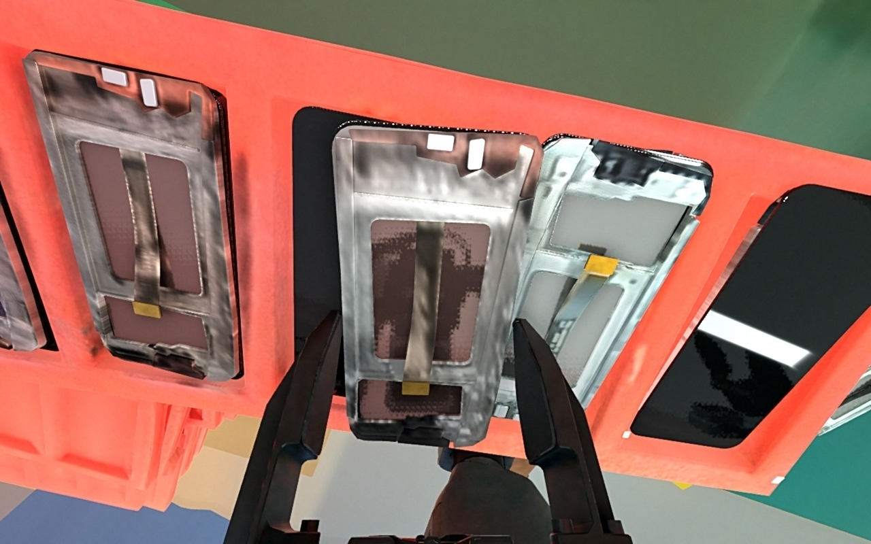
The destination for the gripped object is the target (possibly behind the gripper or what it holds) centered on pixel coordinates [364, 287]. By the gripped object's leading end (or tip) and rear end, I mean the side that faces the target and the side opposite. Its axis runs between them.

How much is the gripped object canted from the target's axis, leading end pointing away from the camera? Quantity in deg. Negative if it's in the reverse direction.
-0.2
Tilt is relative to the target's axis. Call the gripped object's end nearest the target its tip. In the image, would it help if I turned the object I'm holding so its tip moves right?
Yes
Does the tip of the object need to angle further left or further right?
Further right
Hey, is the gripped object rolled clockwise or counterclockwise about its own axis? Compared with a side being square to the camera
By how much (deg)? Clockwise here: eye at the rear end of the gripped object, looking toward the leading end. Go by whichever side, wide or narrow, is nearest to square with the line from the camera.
Clockwise, 4.2 degrees
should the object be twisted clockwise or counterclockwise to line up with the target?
clockwise
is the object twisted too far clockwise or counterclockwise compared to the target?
counterclockwise
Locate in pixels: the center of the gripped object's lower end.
[427, 320]
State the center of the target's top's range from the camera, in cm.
16.8 cm
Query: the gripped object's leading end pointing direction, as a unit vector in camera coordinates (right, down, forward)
[-0.03, -0.45, 0.89]
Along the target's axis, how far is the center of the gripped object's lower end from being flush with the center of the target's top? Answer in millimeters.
23.5 mm
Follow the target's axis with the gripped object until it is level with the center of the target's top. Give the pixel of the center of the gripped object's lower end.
[430, 294]
